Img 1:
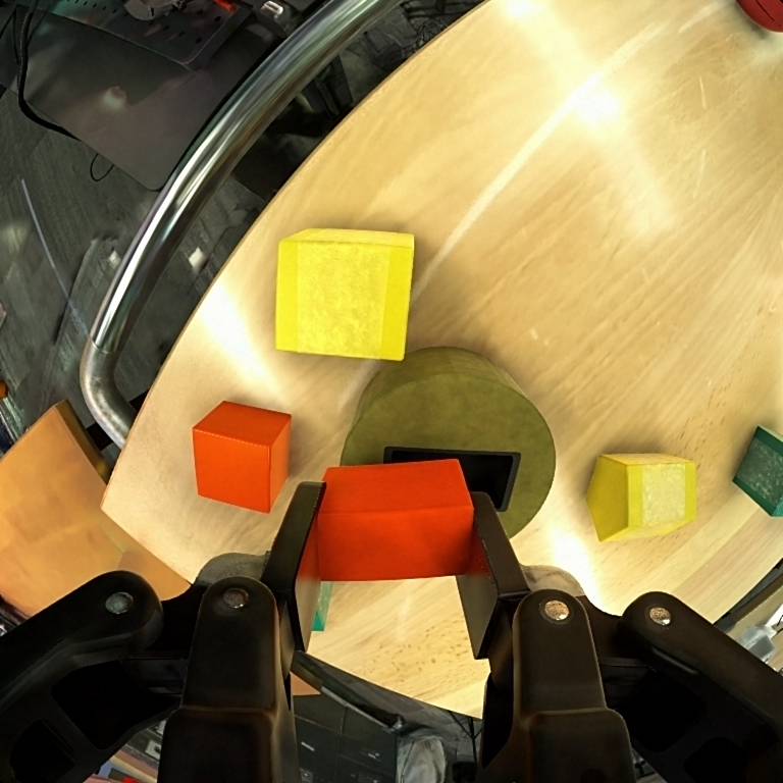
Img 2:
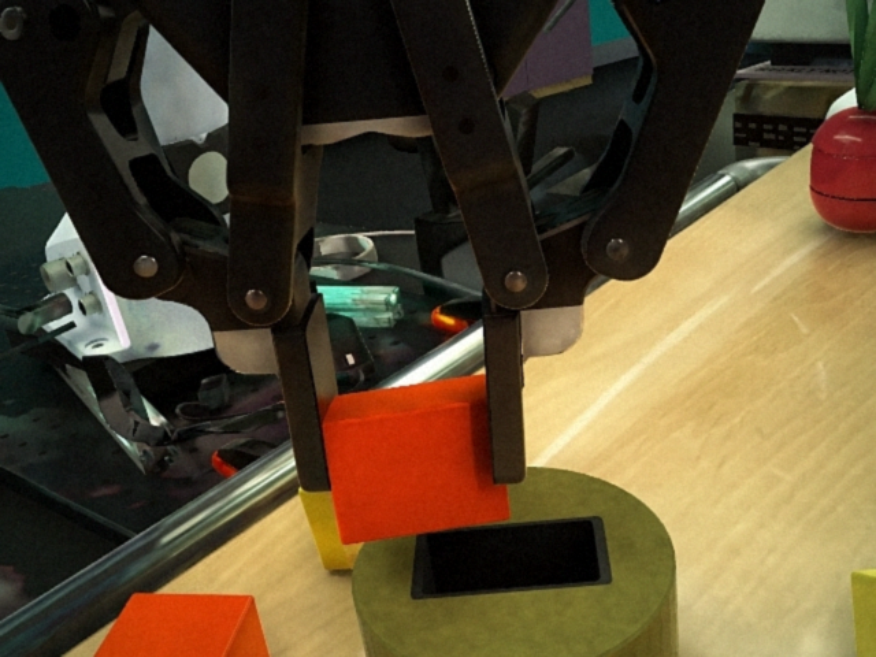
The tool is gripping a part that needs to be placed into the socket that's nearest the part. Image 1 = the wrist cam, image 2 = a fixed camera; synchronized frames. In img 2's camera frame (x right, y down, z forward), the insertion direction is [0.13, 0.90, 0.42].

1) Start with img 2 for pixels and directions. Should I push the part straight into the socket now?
No. Swing the part's back end 2.9° towards the camera, pivoting on its leading end. Roll it 7.9° clockwise, as seen from its back end. Move the part 17.3 mm right and 5.3 mm towards the camera. Then slide it straight in.

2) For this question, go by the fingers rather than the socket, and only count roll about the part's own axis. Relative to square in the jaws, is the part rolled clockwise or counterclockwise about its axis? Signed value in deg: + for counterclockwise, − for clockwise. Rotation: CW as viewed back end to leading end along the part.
8.6
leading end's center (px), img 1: (394, 490)
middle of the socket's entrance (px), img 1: (450, 481)
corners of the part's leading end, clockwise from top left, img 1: (325, 465), (458, 456), (458, 512), (335, 519)
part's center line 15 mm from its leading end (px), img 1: (393, 521)
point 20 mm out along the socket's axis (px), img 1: (457, 520)
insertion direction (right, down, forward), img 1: [0.04, -0.33, 0.94]
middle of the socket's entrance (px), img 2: (510, 556)
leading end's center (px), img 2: (424, 510)
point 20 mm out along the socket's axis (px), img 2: (500, 481)
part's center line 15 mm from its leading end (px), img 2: (415, 451)
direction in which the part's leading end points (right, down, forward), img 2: [0.12, 0.92, 0.37]
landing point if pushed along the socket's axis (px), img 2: (431, 552)
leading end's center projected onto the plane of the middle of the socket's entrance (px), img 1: (395, 469)
